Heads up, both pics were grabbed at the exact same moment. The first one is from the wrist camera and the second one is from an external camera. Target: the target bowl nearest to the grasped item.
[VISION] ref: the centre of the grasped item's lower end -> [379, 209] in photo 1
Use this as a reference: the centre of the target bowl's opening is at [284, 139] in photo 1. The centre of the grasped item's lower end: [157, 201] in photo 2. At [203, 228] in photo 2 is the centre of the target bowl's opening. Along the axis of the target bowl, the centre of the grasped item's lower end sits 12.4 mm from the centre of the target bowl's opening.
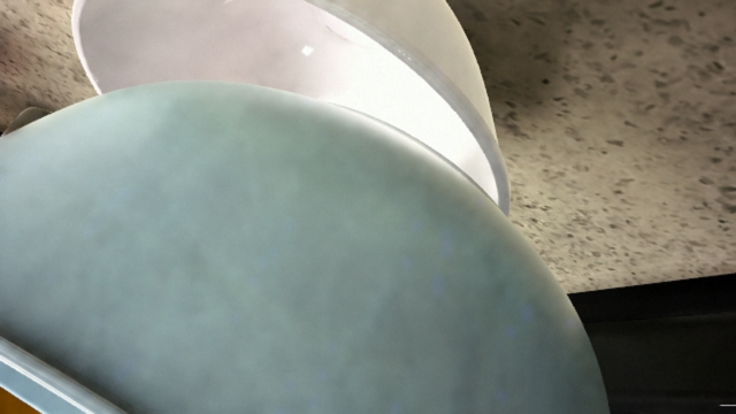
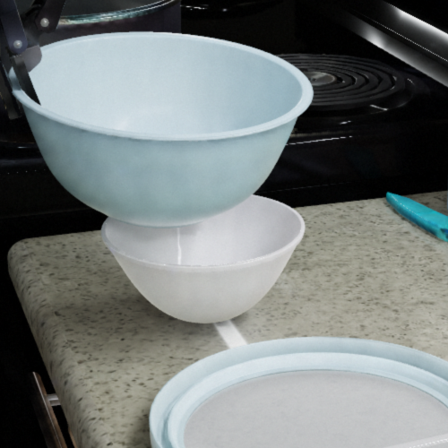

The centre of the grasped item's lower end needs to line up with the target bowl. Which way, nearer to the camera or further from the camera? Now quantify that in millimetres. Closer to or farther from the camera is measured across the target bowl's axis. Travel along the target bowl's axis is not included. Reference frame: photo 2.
nearer, 18.3 mm
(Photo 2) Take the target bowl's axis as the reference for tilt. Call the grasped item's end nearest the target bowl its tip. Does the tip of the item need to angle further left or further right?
Further right
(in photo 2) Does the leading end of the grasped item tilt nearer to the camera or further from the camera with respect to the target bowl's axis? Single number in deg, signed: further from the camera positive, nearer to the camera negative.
5
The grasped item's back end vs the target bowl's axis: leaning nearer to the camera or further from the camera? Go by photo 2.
nearer
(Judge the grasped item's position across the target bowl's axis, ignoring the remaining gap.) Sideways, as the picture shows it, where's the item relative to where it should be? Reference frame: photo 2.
Too far left
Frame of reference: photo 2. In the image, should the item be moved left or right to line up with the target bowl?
Right
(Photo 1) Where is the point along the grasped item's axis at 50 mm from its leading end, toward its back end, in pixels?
[276, 376]
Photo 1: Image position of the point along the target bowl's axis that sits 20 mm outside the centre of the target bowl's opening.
[252, 198]
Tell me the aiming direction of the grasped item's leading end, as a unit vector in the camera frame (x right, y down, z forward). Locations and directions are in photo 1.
[0.48, -0.77, 0.42]
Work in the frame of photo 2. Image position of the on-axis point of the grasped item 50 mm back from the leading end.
[160, 128]
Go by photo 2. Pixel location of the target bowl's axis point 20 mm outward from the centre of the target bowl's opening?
[202, 198]
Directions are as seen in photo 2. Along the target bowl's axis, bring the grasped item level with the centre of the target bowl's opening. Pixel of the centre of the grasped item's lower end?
[158, 219]
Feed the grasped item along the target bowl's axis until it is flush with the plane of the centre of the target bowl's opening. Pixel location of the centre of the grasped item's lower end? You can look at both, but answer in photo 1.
[396, 170]
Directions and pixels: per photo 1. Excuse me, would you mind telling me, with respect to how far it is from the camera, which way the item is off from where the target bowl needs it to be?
Too near the camera
